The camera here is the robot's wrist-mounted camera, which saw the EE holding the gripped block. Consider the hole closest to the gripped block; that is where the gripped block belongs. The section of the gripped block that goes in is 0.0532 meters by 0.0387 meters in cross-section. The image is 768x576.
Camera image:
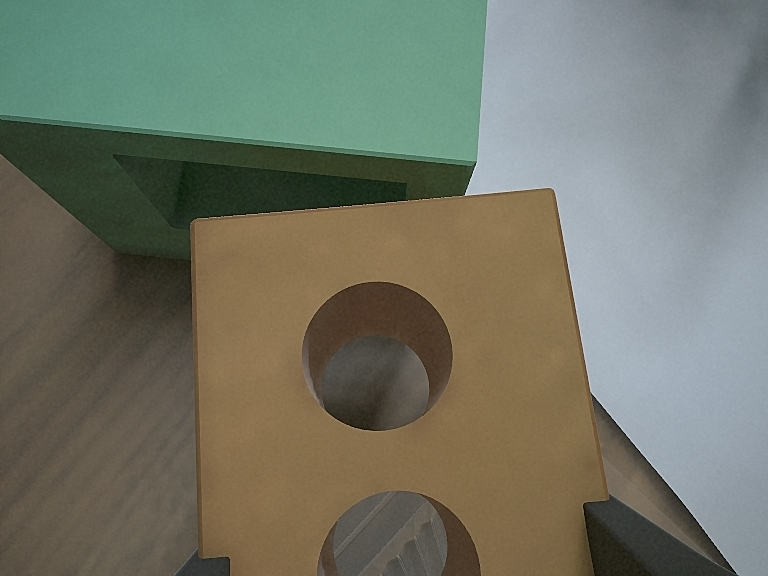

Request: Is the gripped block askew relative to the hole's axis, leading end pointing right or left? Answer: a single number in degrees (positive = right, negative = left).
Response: -11
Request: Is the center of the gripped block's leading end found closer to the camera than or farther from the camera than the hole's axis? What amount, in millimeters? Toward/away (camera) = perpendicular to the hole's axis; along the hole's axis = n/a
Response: Closer, 24 mm
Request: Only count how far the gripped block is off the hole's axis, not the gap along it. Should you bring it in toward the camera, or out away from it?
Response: Out away from it
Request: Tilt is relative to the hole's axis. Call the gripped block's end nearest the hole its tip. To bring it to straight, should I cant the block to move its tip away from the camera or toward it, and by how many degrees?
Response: Tip toward the camera, 2°
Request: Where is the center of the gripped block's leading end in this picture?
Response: (373, 244)
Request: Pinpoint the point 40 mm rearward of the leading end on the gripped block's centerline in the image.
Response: (398, 486)
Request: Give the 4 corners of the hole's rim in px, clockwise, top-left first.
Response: (110, 153), (411, 183), (400, 250), (171, 228)
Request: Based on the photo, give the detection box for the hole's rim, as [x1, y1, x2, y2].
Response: [110, 153, 411, 250]
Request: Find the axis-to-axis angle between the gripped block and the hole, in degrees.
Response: 11°
